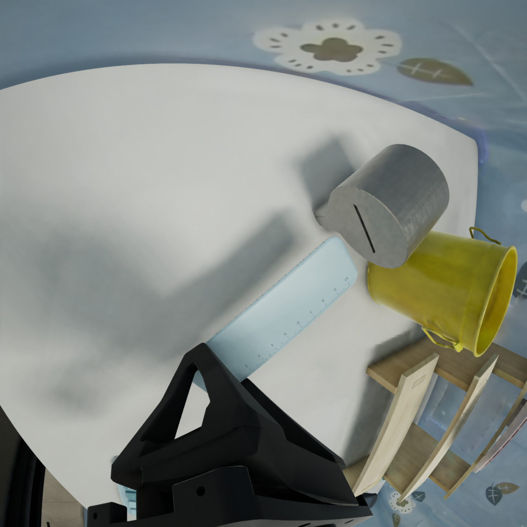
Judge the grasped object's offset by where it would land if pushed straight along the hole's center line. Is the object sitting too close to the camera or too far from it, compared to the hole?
Too far
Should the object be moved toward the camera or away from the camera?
toward the camera
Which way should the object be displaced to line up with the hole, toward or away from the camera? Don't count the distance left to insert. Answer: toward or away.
toward
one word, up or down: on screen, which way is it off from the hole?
down
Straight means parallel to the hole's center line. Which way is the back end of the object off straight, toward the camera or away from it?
Away from the camera, by 4.0°.
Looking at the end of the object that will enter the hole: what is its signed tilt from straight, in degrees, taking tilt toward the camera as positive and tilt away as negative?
4.0°
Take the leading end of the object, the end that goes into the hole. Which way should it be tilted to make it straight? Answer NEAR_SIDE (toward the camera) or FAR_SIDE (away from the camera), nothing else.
FAR_SIDE
